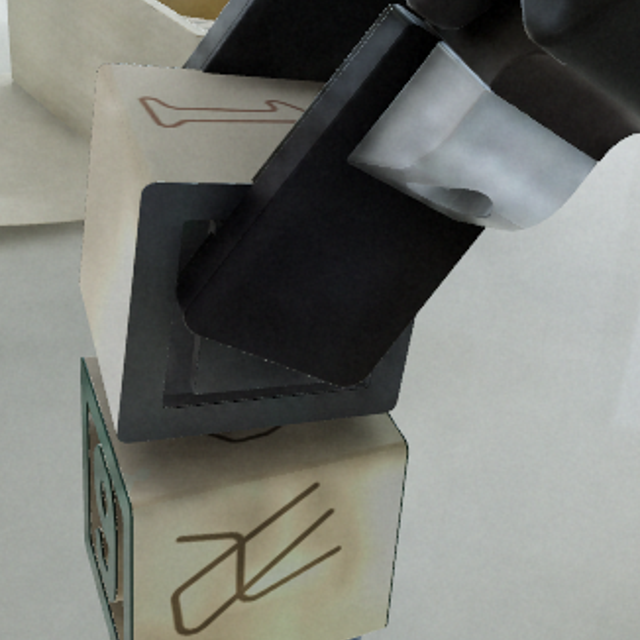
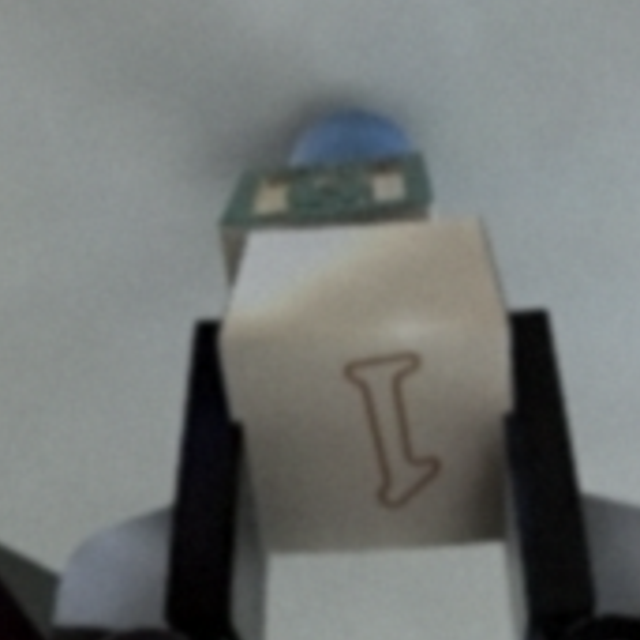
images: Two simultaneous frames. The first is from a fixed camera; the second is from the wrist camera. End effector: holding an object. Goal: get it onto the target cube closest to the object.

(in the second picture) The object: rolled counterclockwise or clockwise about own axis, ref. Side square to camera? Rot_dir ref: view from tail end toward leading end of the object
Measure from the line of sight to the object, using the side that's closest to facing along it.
Counterclockwise
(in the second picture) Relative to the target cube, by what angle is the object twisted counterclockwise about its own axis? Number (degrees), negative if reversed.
-2
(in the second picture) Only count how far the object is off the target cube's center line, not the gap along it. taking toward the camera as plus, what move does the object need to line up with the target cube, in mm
-1 mm
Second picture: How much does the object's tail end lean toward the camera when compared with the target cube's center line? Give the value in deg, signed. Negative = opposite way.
-6
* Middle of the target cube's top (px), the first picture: (243, 397)
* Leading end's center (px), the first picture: (234, 351)
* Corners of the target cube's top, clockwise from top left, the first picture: (78, 353), (329, 313), (411, 443), (128, 510)
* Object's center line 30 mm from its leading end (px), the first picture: (269, 127)
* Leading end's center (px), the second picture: (374, 324)
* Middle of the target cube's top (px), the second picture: (339, 317)
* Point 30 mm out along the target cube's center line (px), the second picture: (330, 417)
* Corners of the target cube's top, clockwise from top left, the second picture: (216, 223), (434, 200), (457, 401), (251, 421)
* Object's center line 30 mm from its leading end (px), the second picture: (370, 452)
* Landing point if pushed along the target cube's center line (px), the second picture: (374, 314)
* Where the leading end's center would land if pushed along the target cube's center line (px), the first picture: (234, 375)
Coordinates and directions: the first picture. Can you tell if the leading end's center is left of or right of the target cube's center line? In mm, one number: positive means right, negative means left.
-1
